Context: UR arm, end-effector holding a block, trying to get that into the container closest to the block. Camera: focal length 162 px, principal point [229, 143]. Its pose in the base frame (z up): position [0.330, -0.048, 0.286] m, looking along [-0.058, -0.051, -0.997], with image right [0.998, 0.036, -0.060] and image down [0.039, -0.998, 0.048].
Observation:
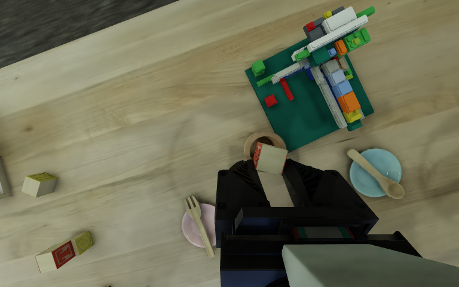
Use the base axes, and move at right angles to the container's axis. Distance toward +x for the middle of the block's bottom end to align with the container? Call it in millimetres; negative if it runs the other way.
2.7
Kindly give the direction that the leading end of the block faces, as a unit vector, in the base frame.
[-0.06, 0.04, -1.00]
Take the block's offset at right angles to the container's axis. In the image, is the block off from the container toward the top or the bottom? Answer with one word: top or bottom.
bottom
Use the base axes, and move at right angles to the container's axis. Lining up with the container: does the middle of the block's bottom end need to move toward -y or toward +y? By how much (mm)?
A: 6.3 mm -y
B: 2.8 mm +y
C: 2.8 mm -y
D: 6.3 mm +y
B
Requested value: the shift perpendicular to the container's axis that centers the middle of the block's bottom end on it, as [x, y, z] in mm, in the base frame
[2.7, 2.8, 0.0]
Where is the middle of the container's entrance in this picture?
[265, 152]
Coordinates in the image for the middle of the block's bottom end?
[266, 155]
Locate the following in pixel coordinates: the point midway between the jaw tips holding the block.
[266, 158]
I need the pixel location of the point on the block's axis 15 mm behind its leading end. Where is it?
[268, 157]
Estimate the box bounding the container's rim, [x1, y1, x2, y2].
[249, 136, 281, 167]
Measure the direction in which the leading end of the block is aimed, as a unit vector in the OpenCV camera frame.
[0.00, -0.09, 1.00]
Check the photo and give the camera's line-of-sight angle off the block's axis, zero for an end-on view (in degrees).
16
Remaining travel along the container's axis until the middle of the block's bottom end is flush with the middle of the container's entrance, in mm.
Hard to tell from nearly end-on: roughly 12 to 36 mm. A side view would settle it.
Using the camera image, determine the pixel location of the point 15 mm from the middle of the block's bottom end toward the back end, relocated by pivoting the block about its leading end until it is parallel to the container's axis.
[268, 157]
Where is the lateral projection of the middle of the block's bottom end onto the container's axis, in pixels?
[268, 153]
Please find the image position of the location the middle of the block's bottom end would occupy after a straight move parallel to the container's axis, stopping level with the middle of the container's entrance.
[263, 154]
